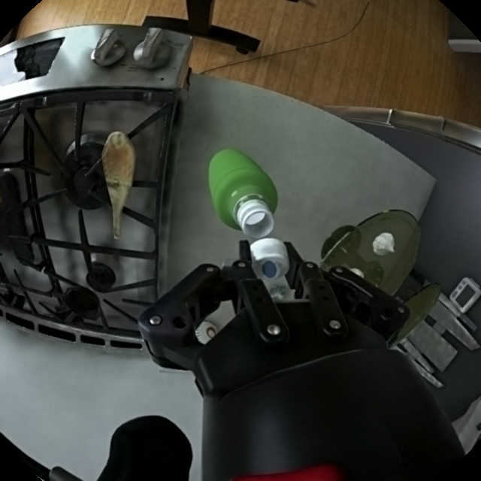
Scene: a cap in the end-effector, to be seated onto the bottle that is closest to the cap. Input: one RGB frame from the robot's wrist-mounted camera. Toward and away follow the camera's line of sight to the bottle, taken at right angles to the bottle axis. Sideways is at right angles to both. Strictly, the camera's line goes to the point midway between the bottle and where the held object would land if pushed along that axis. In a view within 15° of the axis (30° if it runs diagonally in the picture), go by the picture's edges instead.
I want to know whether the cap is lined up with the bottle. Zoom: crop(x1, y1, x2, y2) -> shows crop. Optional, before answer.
crop(200, 170, 310, 280)
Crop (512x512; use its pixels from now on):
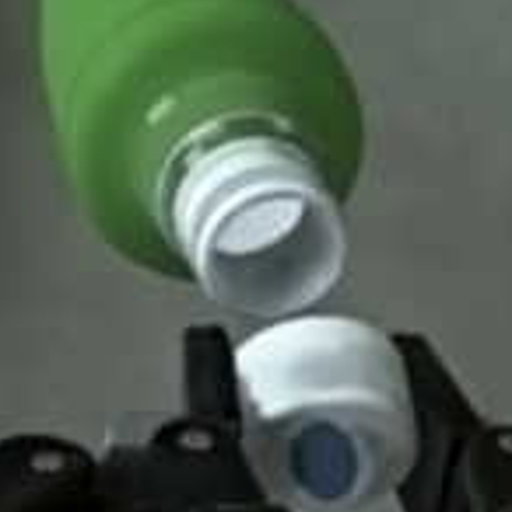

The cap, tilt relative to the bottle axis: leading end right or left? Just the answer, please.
right

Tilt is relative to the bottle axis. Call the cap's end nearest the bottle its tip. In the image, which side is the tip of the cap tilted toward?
Right

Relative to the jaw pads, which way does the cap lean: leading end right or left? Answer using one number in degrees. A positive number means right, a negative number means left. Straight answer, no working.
0

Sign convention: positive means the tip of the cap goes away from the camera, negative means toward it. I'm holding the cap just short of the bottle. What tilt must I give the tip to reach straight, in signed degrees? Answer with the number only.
7

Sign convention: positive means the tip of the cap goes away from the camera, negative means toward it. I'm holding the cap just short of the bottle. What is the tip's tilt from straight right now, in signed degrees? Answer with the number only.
-7

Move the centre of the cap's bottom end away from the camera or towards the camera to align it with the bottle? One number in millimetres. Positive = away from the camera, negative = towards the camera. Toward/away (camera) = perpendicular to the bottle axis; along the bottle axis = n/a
-15.0
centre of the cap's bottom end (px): (312, 382)
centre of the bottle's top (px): (277, 259)
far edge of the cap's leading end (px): (341, 434)
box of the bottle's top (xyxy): [200, 189, 350, 323]
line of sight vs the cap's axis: 48°
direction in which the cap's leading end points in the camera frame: [-0.03, -0.69, 0.72]
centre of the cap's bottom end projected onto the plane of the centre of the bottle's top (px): (289, 334)
